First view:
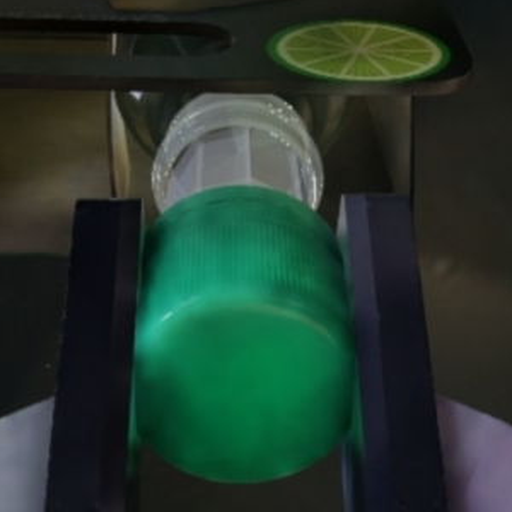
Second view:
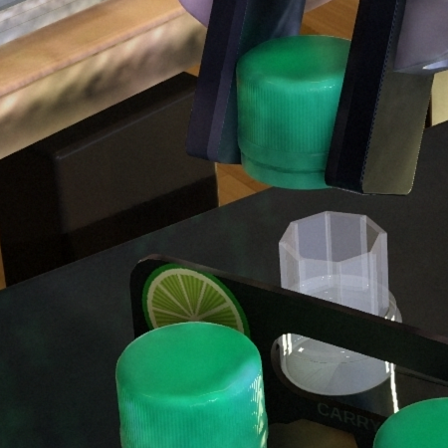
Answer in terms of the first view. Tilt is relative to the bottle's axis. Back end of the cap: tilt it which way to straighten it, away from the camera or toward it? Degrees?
Toward the camera, 4°

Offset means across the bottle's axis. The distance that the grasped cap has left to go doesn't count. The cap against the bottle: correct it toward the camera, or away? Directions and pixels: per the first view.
away

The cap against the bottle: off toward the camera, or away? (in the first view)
toward the camera
